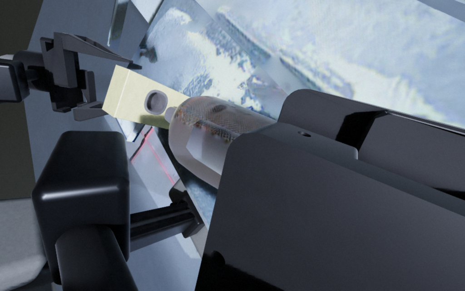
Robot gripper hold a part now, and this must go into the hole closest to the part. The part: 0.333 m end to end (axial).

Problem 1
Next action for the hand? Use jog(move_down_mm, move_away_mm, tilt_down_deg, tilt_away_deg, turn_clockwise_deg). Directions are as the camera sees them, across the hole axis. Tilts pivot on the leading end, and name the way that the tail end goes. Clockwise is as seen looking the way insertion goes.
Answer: jog(-4.2, -10.5, -1, -1, 0)
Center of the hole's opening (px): x=156, y=102
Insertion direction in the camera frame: [-0.76, -0.38, 0.52]
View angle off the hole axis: 34°
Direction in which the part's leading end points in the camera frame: [-0.77, -0.39, 0.51]
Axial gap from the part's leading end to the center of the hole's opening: 16.0 mm
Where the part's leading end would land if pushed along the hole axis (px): x=162, y=110
